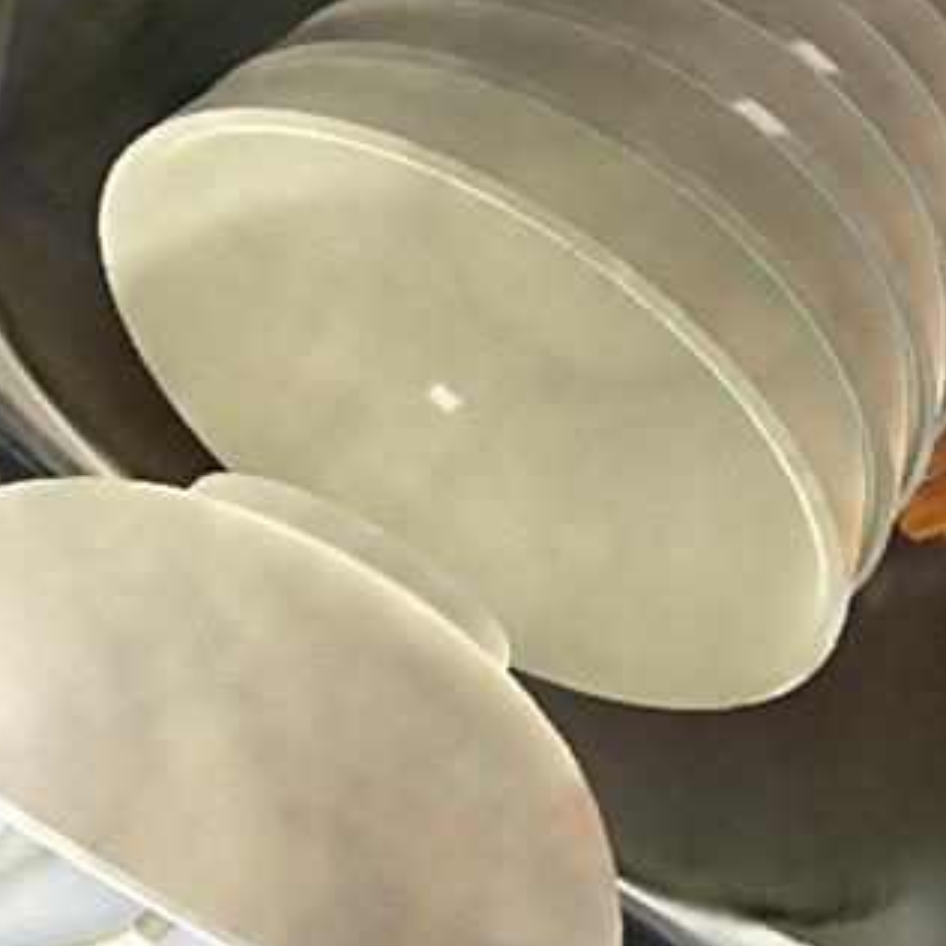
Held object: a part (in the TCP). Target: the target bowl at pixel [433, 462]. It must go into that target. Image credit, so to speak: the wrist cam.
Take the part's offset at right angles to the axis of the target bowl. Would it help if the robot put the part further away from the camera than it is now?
No
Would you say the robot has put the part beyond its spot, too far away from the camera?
Yes
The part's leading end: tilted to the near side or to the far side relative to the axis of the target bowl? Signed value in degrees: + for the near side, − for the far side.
0
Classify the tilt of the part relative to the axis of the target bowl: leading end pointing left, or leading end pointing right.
left
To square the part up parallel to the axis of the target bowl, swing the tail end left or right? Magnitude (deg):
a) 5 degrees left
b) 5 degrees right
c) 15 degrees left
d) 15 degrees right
a
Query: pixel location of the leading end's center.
(346, 582)
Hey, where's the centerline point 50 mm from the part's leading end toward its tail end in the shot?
(160, 905)
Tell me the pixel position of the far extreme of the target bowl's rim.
(356, 572)
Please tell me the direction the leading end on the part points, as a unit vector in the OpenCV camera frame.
[0.46, -0.77, 0.45]
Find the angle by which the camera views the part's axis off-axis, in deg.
72 degrees
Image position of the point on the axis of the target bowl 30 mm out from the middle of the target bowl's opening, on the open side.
(309, 639)
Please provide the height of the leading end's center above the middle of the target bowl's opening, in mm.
17.8 mm
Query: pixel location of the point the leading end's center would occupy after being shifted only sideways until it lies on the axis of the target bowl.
(362, 564)
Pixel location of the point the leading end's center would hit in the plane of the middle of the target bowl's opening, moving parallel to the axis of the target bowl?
(414, 485)
